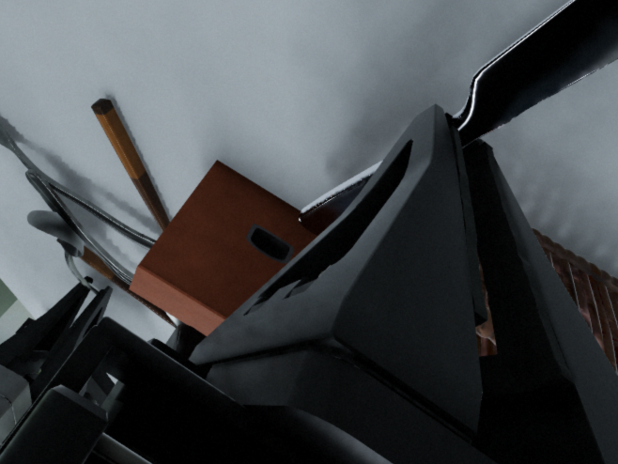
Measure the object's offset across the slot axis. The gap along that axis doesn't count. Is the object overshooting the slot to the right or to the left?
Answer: right
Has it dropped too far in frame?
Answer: Yes
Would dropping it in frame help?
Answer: No
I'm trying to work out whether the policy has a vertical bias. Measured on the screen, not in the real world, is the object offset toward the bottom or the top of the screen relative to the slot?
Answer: Bottom
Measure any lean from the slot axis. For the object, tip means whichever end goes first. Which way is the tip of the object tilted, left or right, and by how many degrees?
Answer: Left, 5 degrees
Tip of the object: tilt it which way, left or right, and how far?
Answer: 5° to the right
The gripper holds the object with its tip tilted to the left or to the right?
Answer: The tip is tilted to the left.
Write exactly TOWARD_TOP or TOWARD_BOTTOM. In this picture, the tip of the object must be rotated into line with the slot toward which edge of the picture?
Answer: TOWARD_BOTTOM
